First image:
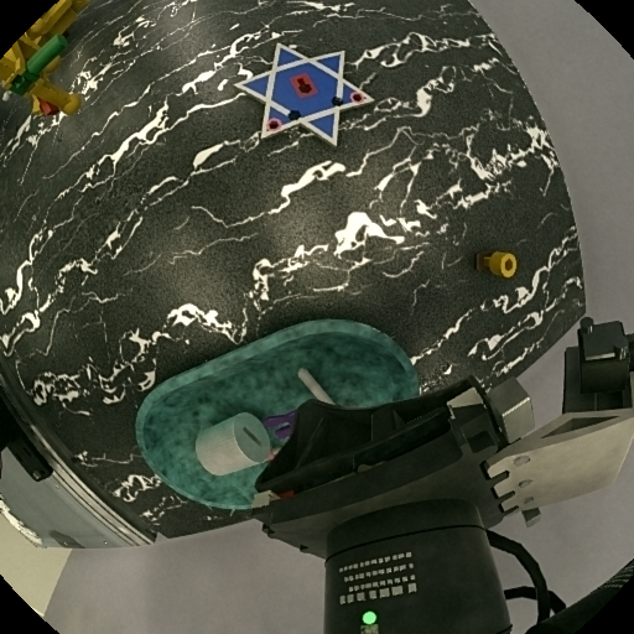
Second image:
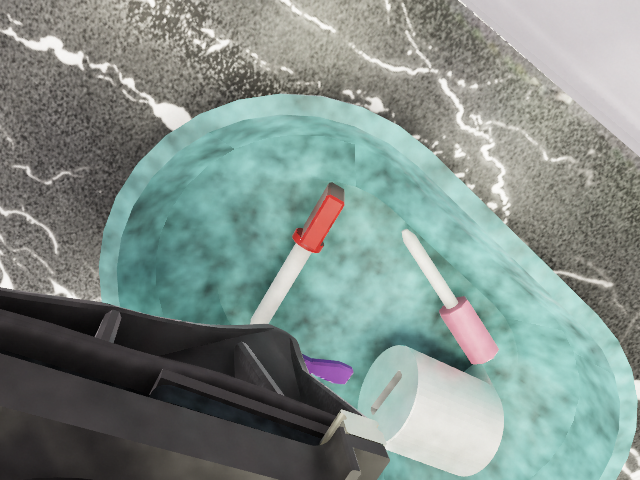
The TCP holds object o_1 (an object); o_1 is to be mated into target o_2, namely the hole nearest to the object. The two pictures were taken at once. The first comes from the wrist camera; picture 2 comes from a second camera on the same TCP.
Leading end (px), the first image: (270, 430)
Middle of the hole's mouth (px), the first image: (253, 437)
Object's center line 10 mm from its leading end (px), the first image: (282, 425)
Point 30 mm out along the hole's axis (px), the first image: (283, 424)
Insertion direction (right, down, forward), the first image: [-0.83, 0.50, 0.24]
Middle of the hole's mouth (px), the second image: (385, 392)
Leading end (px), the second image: (339, 390)
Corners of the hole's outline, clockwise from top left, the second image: (399, 368), (402, 376), (372, 416), (369, 408)
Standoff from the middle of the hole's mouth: 22.6 mm
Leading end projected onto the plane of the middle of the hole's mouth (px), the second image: (384, 408)
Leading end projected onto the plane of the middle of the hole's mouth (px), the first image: (248, 439)
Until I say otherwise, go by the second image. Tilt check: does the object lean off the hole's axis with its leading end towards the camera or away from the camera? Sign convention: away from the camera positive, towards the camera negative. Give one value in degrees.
0
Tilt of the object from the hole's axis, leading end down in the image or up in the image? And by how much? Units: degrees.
2 deg down
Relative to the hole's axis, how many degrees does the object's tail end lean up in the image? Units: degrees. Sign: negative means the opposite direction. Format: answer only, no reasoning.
+2
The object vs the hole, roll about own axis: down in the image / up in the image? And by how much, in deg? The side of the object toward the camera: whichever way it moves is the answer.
3 deg up
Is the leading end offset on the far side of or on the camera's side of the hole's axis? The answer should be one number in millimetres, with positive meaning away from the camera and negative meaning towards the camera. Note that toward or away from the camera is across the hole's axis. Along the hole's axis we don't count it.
-3.0
